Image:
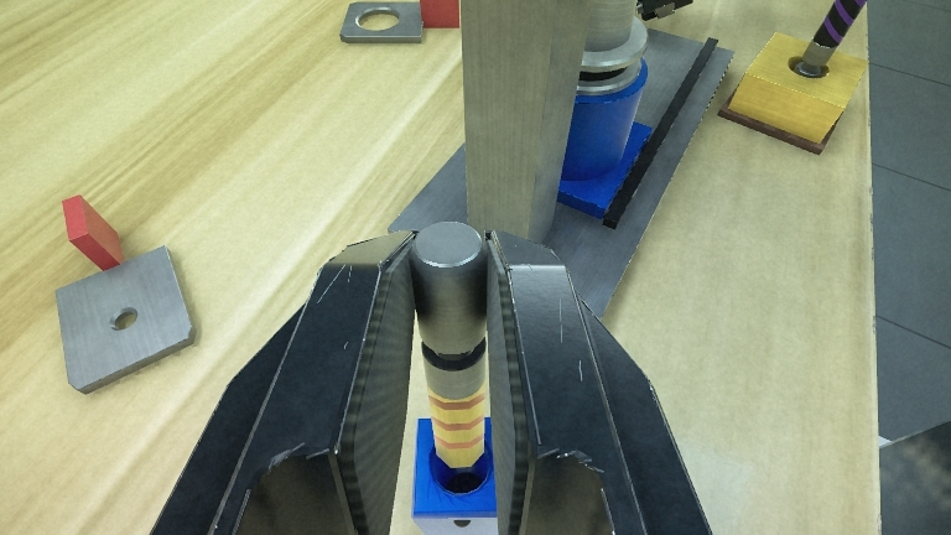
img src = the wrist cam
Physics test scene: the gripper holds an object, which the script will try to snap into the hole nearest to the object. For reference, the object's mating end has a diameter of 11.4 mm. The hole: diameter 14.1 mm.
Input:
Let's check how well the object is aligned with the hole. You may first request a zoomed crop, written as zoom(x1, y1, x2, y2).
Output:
zoom(350, 315, 570, 535)
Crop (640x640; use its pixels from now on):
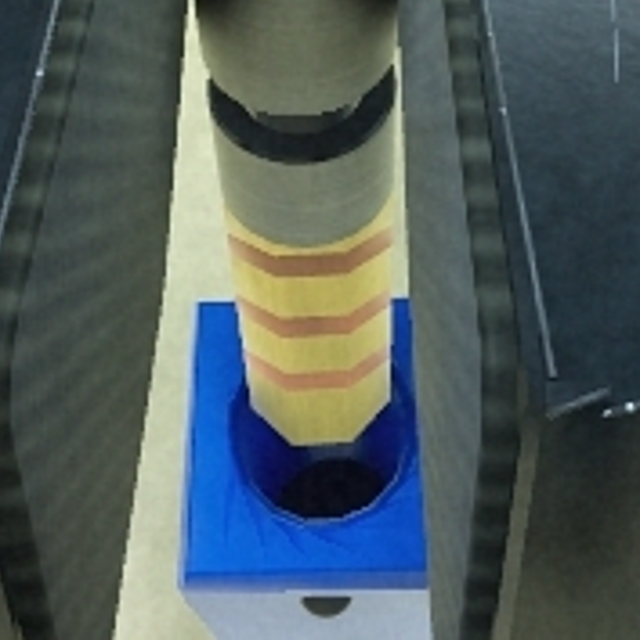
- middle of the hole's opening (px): (322, 428)
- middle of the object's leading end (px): (320, 377)
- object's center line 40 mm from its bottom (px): (302, 93)
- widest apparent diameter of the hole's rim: 185 px
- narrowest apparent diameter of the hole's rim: 175 px
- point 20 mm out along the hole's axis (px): (313, 361)
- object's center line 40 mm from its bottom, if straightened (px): (296, 196)
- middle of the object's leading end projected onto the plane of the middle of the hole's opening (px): (321, 390)
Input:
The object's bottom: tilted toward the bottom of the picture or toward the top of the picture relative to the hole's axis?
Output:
down
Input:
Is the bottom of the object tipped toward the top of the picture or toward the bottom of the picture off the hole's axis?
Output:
down
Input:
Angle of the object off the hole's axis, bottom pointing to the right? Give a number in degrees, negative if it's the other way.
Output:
-0.2
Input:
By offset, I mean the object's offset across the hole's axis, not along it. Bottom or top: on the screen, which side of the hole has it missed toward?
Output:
top
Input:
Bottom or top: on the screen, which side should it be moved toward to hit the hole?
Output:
bottom
